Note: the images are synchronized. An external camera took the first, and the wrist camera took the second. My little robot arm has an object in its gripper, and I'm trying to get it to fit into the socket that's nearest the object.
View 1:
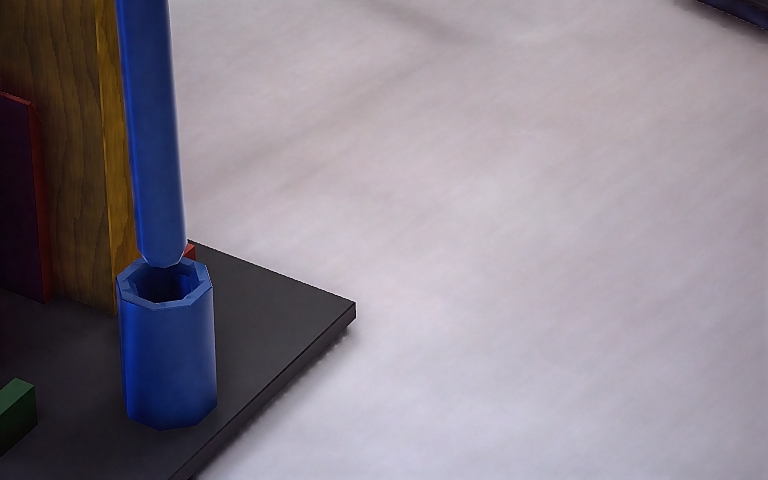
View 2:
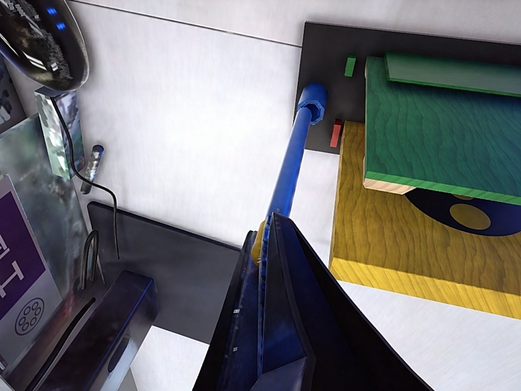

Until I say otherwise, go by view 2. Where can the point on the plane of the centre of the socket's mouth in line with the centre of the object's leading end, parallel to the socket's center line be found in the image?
(306, 106)
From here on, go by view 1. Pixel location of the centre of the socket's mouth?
(163, 281)
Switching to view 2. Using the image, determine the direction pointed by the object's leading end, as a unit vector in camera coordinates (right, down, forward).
[0.21, -0.61, 0.77]
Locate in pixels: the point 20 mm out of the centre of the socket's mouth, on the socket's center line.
(306, 125)
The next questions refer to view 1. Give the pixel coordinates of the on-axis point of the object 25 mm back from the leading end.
(154, 151)
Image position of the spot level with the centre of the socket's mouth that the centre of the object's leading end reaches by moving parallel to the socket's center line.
(165, 295)
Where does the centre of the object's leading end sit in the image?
(163, 258)
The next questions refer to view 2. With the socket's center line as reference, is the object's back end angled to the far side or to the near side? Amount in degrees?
1° to the near side
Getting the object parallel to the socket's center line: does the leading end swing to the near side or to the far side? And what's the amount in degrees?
1° to the near side
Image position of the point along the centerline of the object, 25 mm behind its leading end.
(300, 129)
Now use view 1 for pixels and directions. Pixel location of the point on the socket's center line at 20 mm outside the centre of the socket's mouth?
(159, 197)
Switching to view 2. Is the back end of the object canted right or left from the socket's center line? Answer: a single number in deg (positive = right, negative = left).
1
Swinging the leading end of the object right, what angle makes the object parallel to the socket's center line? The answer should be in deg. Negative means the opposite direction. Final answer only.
1
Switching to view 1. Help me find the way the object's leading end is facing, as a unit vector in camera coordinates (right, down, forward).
[0.03, 0.81, 0.59]
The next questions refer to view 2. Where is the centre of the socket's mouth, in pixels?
(310, 112)
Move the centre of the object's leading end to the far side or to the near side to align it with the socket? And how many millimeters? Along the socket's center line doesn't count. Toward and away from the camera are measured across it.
3.1 mm to the far side
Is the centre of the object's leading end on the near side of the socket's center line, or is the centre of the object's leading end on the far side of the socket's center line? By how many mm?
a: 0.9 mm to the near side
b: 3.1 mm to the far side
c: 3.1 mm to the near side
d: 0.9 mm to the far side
c
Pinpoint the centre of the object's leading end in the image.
(305, 112)
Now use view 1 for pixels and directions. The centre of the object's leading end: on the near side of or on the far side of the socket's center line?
Near side
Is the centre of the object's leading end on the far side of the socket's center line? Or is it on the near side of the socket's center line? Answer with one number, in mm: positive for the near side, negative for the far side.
4.6
